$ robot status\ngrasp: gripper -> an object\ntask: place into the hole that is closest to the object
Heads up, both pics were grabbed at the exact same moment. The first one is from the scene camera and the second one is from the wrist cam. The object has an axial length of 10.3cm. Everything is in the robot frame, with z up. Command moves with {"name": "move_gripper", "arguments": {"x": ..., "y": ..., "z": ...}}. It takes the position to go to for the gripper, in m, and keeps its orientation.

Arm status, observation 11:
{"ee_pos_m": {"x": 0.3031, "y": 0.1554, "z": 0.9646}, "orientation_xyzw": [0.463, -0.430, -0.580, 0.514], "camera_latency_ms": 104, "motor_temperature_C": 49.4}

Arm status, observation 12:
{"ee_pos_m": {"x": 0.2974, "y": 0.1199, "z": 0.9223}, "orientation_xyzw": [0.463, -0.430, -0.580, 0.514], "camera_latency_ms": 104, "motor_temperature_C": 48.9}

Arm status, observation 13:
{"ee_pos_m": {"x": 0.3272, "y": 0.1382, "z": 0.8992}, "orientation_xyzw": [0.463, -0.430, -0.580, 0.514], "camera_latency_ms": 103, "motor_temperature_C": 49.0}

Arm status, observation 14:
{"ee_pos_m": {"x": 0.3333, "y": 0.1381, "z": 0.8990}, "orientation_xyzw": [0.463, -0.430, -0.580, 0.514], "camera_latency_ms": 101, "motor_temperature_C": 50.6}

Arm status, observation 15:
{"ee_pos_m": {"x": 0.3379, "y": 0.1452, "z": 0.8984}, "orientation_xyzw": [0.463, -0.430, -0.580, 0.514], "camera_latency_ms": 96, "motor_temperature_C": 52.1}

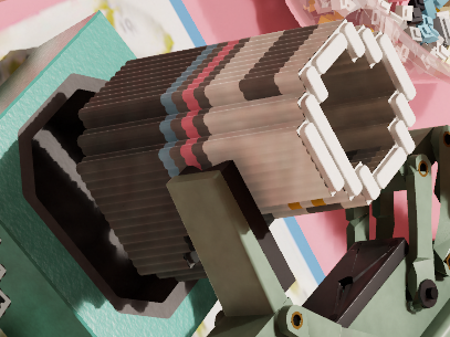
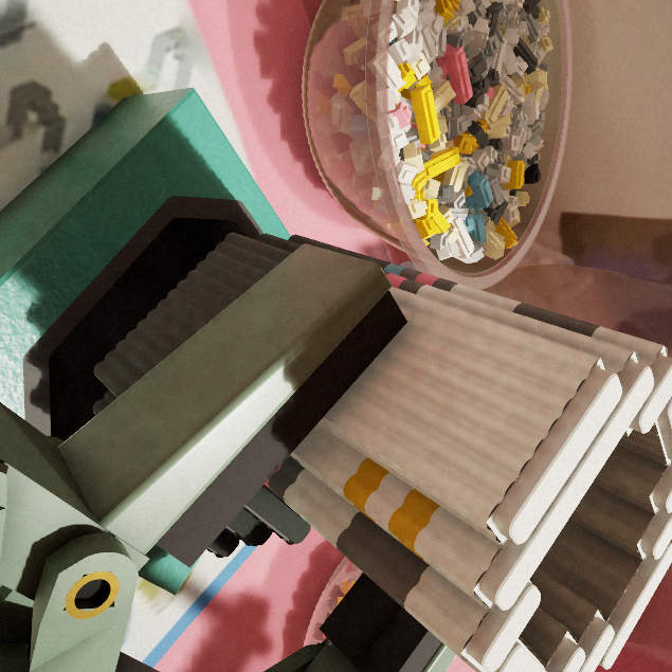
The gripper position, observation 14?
{"x": 0.3333, "y": 0.1381, "z": 0.8990}

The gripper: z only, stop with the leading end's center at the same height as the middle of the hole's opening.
{"name": "move_gripper", "arguments": {"x": 0.3379, "y": 0.1452, "z": 0.8795}}

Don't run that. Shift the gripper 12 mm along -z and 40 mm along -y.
{"name": "move_gripper", "arguments": {"x": 0.3379, "y": 0.1052, "z": 0.8864}}
